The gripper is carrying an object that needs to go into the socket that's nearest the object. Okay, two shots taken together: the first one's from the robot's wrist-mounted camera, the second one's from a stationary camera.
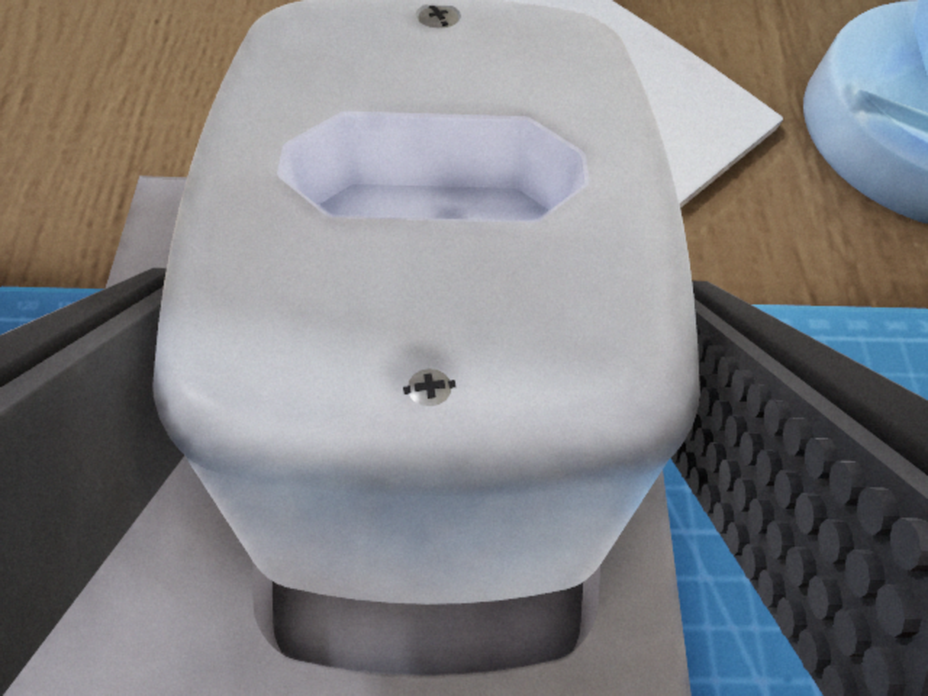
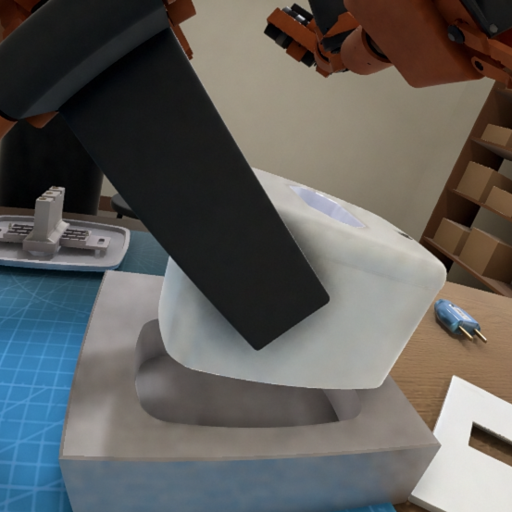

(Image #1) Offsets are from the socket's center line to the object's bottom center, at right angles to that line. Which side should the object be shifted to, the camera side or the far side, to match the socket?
The camera side, 5.4 mm.
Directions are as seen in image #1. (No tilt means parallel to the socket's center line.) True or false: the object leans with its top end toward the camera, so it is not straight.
False
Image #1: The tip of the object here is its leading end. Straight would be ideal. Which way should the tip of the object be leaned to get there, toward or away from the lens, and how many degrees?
Away from the lens, 5°
